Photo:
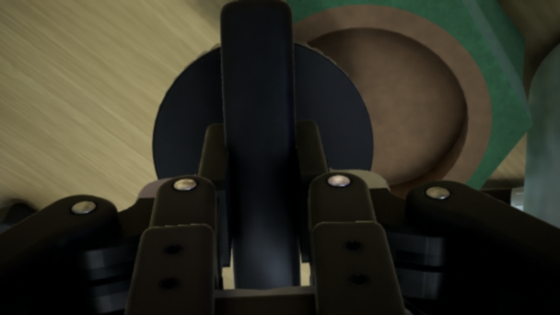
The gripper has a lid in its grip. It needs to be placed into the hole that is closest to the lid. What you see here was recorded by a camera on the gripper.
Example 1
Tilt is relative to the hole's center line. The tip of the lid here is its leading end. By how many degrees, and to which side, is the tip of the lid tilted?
8° to the left

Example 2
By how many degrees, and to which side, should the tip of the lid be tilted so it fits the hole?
8° to the right

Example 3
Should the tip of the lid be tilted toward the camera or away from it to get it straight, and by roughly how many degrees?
Toward the camera, 20°

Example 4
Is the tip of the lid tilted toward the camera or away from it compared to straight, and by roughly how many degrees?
Away from the camera, 20°

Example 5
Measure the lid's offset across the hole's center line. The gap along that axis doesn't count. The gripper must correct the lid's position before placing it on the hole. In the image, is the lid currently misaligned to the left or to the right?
To the left

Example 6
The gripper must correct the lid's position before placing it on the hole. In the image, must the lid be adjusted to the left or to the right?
To the right
